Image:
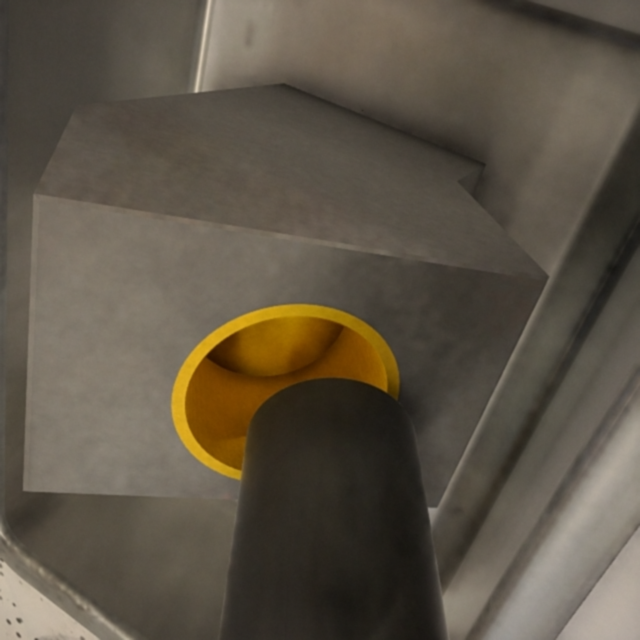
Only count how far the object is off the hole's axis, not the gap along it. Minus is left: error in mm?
6 mm

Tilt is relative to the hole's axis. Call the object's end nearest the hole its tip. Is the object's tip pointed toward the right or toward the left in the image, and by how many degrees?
Toward the right, 10.5°

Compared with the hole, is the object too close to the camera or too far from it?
Too far
